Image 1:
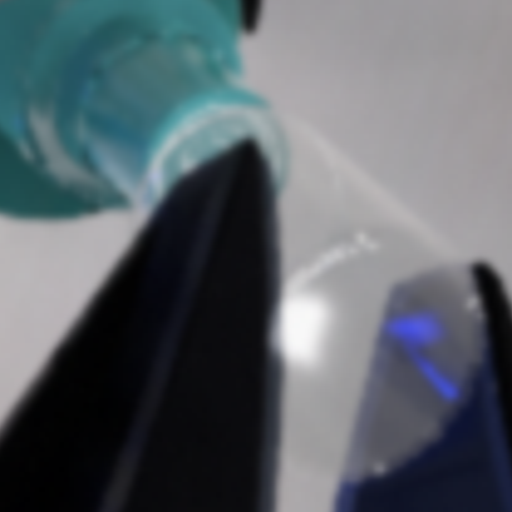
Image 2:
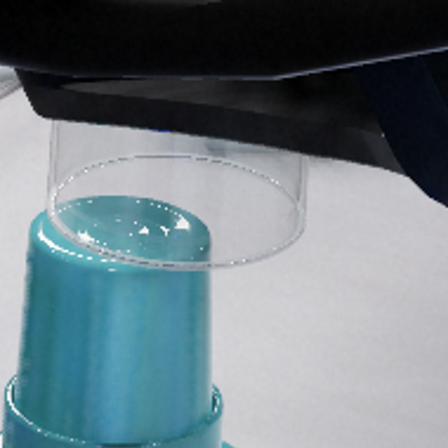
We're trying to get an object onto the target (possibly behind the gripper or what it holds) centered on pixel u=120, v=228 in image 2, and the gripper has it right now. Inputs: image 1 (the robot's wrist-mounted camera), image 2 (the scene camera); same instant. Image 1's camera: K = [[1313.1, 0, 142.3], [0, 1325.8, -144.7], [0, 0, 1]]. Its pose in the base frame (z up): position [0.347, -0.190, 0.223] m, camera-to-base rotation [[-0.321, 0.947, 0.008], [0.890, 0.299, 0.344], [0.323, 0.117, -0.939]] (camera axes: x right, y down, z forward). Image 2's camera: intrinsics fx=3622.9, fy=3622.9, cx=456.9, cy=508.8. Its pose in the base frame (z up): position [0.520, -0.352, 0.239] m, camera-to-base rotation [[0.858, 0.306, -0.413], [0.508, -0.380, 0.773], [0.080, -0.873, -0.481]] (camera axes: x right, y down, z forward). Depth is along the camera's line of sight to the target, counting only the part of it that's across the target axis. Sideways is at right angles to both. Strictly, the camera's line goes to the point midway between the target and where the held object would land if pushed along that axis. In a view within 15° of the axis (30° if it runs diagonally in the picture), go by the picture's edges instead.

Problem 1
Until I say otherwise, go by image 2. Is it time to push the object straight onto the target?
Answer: No. Move the object 4.3 mm left. Then guide it straight on.
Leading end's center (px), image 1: (238,218)
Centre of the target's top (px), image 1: (219,168)
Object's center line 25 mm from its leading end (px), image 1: (369,356)
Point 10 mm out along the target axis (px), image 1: (265,210)
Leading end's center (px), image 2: (176,212)
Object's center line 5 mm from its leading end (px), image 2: (179,154)
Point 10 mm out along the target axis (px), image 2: (125,112)
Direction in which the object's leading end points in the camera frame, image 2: [-0.09, 0.86, 0.50]
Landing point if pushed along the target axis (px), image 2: (175,230)
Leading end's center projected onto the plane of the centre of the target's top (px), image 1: (231,212)
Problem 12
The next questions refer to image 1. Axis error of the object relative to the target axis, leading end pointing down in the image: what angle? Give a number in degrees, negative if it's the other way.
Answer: -1
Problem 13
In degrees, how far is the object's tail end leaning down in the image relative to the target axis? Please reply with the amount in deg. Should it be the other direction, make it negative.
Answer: 1
